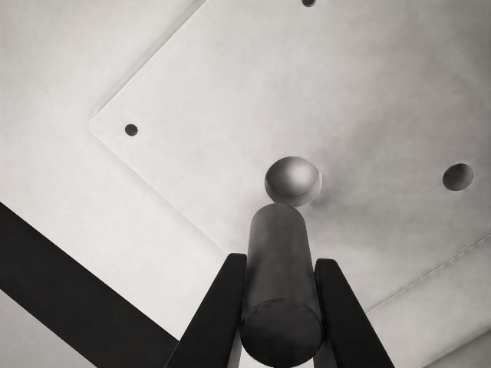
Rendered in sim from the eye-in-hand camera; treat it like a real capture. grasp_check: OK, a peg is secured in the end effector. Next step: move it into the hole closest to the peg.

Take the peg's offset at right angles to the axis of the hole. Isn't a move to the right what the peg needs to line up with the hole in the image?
Yes

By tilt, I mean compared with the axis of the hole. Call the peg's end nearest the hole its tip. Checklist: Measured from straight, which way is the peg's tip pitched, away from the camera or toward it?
The tip is pitched 7° away from the camera.

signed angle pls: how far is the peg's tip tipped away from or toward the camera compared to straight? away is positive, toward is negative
+7°

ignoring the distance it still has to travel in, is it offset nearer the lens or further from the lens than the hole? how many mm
further from the lens, 7.7 mm

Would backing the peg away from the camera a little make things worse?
Yes
